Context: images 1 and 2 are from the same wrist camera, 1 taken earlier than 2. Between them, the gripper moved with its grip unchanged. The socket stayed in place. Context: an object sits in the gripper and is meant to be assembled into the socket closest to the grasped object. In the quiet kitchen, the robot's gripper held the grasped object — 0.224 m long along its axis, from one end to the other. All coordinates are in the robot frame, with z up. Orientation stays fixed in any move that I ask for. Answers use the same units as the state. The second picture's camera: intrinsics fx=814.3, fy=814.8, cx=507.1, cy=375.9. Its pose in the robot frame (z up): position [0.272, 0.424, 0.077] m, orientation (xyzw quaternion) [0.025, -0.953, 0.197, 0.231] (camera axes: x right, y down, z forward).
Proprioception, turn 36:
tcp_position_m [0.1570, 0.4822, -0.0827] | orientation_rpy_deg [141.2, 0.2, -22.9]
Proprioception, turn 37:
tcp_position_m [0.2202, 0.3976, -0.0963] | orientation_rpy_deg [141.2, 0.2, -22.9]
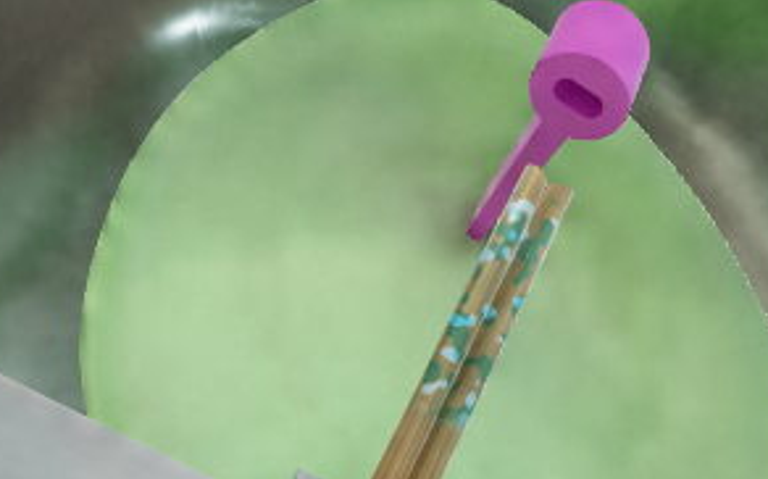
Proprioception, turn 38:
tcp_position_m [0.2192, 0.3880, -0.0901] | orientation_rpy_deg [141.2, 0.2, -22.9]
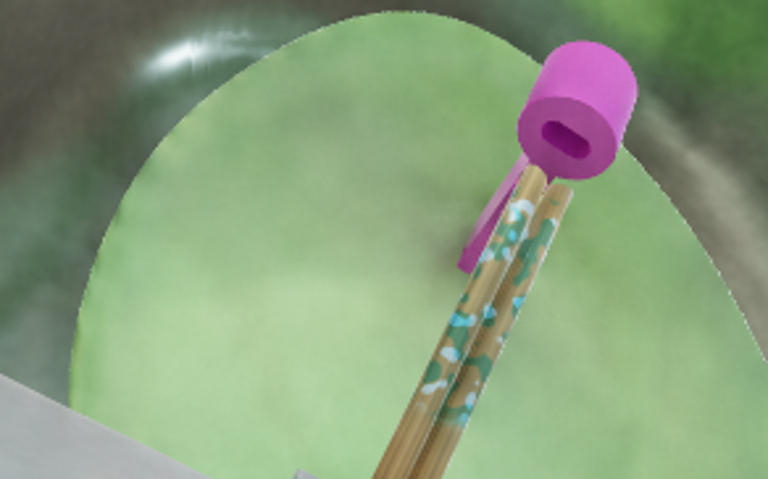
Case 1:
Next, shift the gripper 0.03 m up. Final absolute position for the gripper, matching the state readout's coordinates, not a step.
[0.2192, 0.3880, -0.0601]
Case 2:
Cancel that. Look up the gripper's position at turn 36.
[0.1570, 0.4822, -0.0827]
